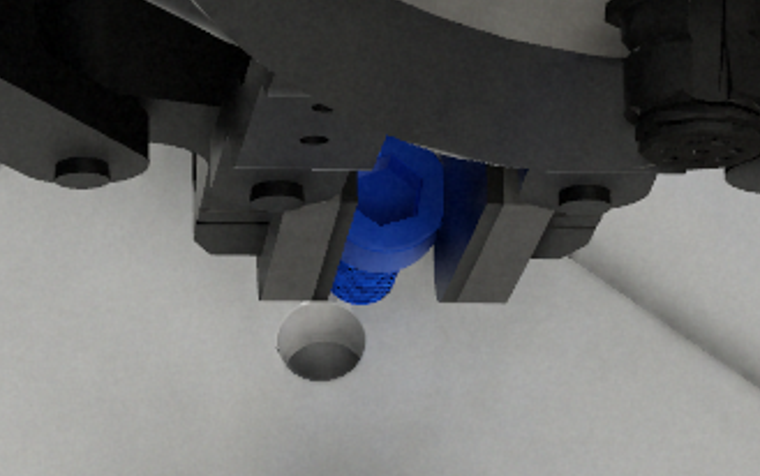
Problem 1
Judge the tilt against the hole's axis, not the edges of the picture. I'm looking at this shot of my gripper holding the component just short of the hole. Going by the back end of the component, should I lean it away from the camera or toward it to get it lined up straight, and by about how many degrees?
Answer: Away from the camera, 11°
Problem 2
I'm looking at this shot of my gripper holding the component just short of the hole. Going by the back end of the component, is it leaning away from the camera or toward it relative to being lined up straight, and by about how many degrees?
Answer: Toward the camera, 11°
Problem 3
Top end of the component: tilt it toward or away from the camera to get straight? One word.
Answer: away
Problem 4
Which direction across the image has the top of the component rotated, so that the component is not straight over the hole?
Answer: Right
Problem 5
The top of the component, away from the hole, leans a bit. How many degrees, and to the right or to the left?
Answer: 7° to the right
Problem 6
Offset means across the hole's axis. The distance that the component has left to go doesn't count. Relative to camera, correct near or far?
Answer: Near
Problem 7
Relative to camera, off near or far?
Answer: Far
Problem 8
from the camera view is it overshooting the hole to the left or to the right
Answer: to the right
